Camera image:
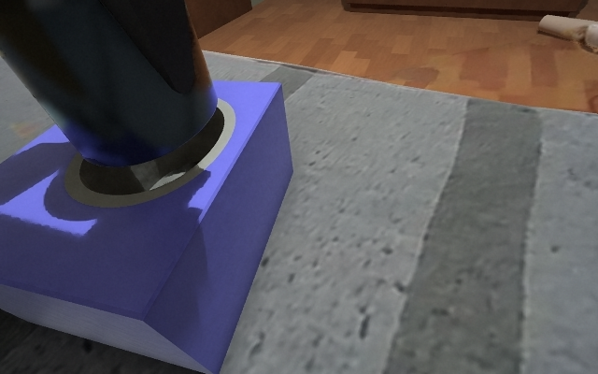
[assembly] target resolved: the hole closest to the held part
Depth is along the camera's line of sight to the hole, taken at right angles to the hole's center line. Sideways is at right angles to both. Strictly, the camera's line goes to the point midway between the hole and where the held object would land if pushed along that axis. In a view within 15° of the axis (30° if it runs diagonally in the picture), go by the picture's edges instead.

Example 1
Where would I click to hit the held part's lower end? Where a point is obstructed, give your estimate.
[154, 118]

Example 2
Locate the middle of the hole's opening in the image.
[157, 139]

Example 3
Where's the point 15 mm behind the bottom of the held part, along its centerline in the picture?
[122, 59]

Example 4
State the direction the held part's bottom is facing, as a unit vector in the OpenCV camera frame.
[0.10, 0.69, 0.72]

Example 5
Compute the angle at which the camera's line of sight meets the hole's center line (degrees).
60

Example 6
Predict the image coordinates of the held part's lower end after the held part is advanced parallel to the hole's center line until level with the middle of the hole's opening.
[163, 137]

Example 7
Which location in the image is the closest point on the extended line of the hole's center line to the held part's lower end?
[147, 120]

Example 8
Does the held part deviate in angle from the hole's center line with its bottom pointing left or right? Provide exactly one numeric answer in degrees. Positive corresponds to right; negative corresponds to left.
1

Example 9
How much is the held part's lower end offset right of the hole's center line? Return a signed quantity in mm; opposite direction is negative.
2

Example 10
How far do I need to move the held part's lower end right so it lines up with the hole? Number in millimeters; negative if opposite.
-2
